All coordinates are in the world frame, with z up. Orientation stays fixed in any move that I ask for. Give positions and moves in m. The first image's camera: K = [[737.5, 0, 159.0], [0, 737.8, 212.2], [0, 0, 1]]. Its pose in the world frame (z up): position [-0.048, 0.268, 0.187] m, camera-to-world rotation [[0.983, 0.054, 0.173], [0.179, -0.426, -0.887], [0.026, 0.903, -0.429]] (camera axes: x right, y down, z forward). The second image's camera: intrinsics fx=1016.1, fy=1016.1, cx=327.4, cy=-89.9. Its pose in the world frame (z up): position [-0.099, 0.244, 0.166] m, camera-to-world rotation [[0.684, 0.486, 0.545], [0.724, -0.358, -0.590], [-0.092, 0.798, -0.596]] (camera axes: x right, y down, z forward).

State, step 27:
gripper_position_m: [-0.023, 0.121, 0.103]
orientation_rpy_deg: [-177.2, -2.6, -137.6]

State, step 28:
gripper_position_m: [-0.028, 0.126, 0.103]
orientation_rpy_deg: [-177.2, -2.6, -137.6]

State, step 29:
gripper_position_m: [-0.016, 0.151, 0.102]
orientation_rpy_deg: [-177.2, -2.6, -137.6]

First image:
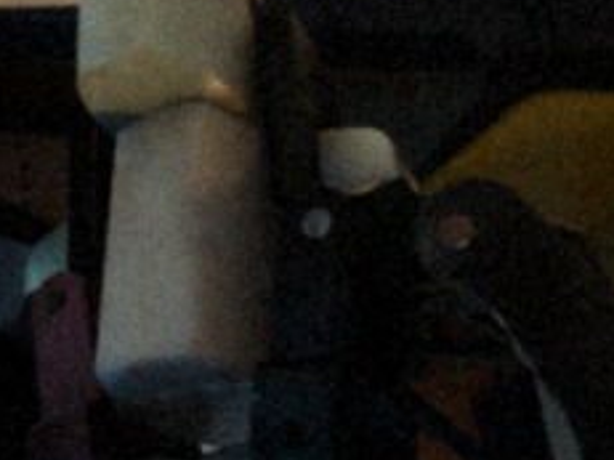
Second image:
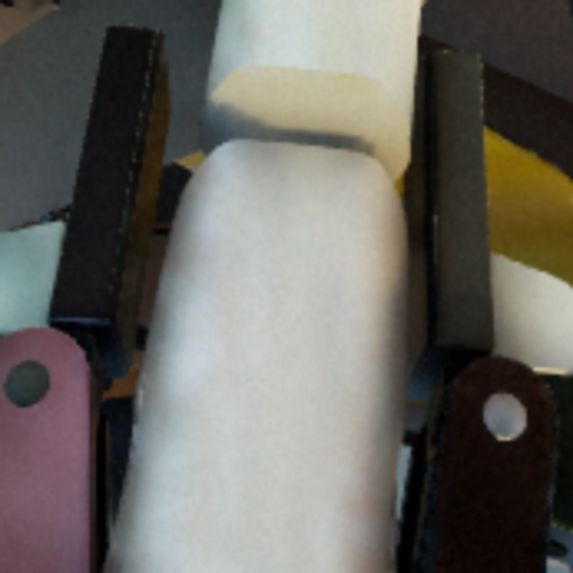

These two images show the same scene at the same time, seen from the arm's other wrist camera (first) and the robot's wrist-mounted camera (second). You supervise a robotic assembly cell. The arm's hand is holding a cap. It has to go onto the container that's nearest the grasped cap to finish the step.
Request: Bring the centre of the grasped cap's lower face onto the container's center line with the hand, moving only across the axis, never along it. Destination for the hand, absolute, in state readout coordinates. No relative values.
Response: [-0.026, 0.163, 0.102]
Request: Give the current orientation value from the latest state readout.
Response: [-177.2, -2.6, -137.6]
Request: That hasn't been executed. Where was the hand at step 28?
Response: [-0.028, 0.126, 0.103]
